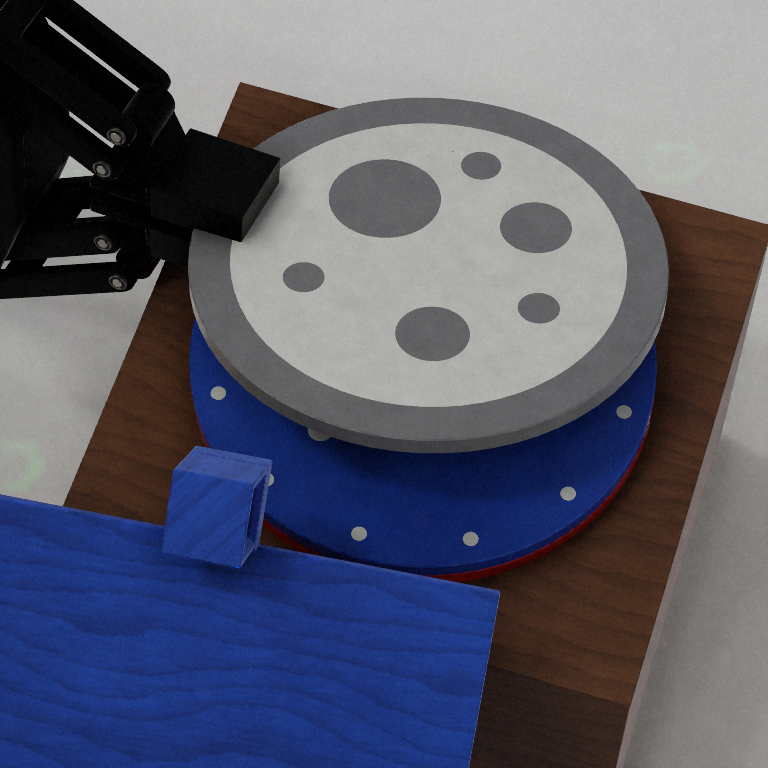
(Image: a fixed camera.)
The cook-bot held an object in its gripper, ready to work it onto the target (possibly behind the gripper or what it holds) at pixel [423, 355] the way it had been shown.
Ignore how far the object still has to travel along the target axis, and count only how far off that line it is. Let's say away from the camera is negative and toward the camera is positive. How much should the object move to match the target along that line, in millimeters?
+8.0 mm
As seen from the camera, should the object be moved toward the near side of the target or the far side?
near
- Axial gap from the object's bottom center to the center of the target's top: 18.0 mm
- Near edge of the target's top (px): (413, 568)
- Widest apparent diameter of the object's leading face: 477 px
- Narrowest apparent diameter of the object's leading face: 341 px
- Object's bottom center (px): (428, 273)
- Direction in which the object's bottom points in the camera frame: [-0.01, 0.67, 0.74]
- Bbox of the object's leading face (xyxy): [190, 111, 666, 453]
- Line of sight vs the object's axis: 44°
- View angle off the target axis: 30°
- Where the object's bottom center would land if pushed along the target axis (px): (425, 320)
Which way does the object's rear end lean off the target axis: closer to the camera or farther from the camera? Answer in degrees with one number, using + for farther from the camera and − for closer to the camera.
13
